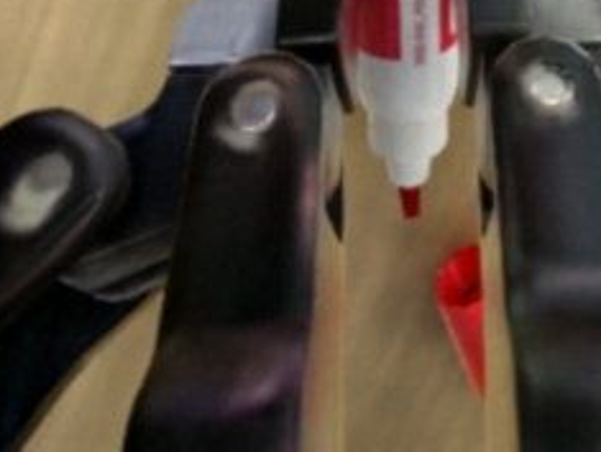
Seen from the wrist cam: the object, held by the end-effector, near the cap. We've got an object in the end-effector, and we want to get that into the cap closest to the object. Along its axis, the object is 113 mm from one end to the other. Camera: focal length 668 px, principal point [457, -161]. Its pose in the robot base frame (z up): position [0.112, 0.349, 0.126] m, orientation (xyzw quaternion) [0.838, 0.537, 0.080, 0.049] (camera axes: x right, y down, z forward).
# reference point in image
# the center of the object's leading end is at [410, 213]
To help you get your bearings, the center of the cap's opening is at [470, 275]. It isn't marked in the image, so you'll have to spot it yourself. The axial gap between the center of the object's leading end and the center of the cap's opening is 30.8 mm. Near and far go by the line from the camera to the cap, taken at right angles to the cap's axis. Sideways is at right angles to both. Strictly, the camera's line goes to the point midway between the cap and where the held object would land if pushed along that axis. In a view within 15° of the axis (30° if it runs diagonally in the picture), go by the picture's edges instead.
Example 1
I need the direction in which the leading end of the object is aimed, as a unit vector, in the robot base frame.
[0.91, -0.41, 0.02]
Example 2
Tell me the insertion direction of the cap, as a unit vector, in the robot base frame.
[1.00, 0.00, 0.00]
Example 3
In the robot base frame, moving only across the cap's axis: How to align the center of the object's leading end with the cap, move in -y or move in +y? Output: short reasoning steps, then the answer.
Move right ≈ 4.1 mm, along [0.00, 0.96, -0.30]
Move away from the camera ≈ 16.4 mm, along [0.00, -0.30, -0.96]
y: 4.1 × 0.96 + 16.4 × -0.3 = -1.0 mm
Answer: -y
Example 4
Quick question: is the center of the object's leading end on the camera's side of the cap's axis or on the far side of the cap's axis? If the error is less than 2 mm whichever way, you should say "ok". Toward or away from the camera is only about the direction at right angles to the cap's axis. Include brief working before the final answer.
Leading end at [410, 213], cap at [470, 275]
Gap along the axis ≈ 30.8 mm
Pushed straight in, it lands at [484, 350]
Its miss has a component of 68.9 px towards the camera
Scale that way ≈ 4.2 px/mm
Offset = 68.9 / 4.2 = 16.4 mm
Answer: camera's side
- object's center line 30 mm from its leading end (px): [407, 44]
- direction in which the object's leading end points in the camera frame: [0.01, 0.99, 0.14]
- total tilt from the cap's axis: 24°
